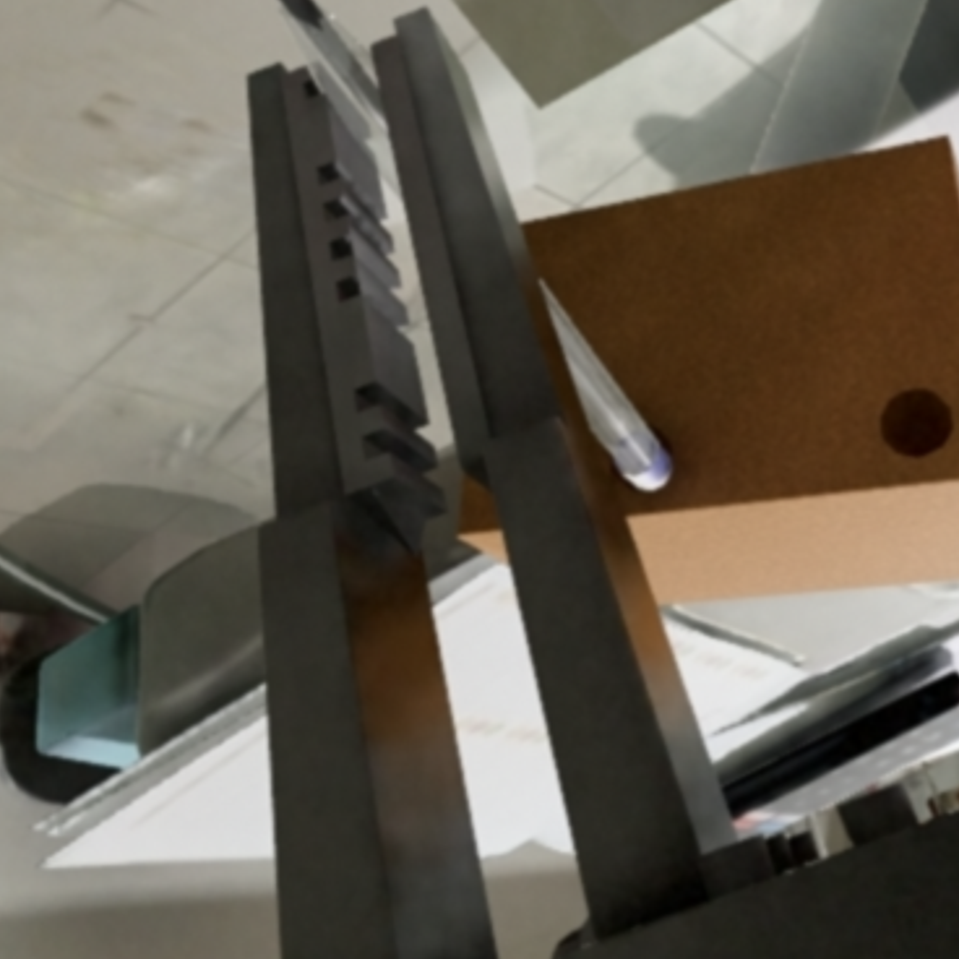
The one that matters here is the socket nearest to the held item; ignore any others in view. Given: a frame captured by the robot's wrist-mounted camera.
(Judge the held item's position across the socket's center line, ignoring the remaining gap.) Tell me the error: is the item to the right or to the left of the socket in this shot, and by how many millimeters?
To the right, 3.0 millimeters

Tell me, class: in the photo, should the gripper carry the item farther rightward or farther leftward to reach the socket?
It should carry it farther leftward.

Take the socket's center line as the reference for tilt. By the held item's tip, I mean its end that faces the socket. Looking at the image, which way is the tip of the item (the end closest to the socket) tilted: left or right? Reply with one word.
left

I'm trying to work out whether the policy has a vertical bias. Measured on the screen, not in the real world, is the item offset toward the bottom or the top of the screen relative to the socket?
Bottom

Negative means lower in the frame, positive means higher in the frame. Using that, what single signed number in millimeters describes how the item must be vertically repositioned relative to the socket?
+3.1 mm
